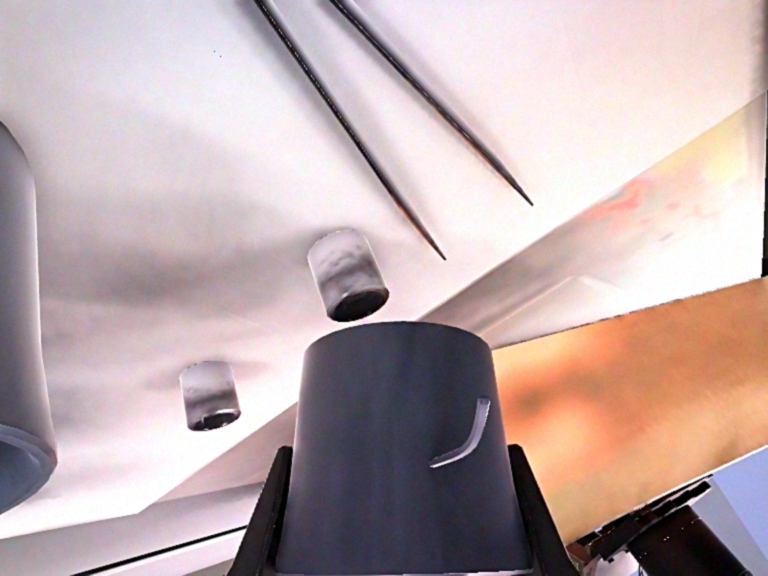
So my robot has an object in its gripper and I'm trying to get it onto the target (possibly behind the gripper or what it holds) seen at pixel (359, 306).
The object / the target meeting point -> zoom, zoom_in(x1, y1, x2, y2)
zoom_in(120, 116, 580, 576)
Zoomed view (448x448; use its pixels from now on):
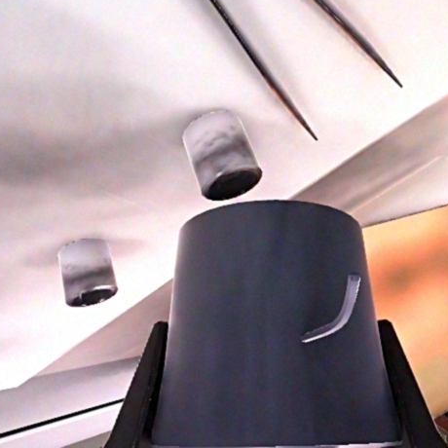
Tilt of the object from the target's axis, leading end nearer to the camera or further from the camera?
Further
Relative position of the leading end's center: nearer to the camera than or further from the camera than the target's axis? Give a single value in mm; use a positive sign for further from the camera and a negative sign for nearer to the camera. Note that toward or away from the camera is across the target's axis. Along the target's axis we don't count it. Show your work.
Leading end at (269, 239), target at (232, 185)
Gap along the axis ≈ 13.9 mm
Pushed straight on, it lands at (253, 197)
Its miss has a component of 19.3 px further from the camera
Scale that way ≈ 1.44 px/mm
Offset = 19.3 / 1.44 = 13.4 mm
So: 13.4
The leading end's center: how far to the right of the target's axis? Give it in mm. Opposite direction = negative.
4.1
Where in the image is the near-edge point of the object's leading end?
(258, 199)
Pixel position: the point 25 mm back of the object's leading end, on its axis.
(272, 330)
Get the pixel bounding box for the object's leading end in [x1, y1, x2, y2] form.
[177, 199, 361, 266]
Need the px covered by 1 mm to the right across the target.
3.6
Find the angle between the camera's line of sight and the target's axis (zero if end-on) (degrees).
64°
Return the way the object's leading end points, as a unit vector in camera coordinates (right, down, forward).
[-0.02, -0.87, 0.50]
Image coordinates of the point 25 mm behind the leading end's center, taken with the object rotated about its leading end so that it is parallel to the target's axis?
(304, 324)
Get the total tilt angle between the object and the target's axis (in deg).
20°
